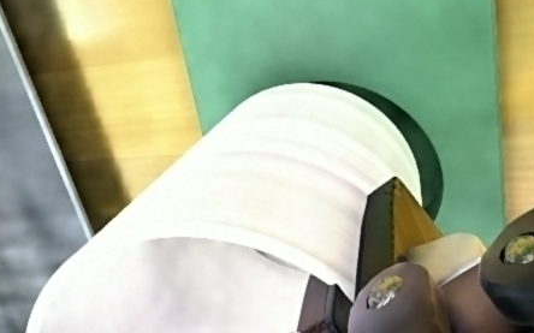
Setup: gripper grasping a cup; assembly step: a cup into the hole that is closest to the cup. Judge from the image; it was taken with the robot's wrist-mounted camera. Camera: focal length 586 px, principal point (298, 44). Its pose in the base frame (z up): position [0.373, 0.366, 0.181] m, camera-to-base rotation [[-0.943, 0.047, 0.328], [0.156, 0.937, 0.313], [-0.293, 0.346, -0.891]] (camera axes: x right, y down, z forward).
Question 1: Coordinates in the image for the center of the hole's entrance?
(336, 175)
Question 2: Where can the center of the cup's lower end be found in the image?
(311, 182)
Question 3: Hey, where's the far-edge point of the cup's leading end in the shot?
(275, 264)
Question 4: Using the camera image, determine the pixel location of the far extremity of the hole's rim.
(302, 247)
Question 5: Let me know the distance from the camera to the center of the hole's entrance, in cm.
19.7 cm
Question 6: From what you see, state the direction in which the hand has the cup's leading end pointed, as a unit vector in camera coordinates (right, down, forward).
[0.21, -0.25, 0.95]
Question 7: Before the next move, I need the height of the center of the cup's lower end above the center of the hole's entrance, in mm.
15.7
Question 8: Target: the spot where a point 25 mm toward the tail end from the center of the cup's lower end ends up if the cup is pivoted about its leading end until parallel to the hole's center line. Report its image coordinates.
(285, 235)
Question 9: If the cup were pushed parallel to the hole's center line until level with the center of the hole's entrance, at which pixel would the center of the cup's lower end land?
(324, 155)
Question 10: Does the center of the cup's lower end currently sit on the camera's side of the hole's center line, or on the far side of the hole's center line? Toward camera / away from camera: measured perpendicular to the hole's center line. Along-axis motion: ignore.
Camera's side
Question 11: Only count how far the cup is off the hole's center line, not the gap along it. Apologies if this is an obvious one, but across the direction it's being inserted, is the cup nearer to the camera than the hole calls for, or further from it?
nearer
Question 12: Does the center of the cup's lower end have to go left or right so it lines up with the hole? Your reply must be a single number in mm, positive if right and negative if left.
6.3
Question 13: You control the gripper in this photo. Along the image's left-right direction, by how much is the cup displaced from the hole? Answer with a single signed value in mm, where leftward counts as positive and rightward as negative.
+6.3 mm
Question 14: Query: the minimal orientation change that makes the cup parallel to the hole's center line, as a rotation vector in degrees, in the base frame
[-5, 6, 0]
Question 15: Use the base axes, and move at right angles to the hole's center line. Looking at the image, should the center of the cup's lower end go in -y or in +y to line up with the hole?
+y
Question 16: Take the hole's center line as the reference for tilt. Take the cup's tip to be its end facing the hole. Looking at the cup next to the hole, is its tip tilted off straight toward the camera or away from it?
Its tip is tilted off away from the camera.
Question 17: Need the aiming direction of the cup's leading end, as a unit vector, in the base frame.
[0.10, 0.09, -0.99]
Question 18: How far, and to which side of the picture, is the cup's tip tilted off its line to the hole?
3° to the left
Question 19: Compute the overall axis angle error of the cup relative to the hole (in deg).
8
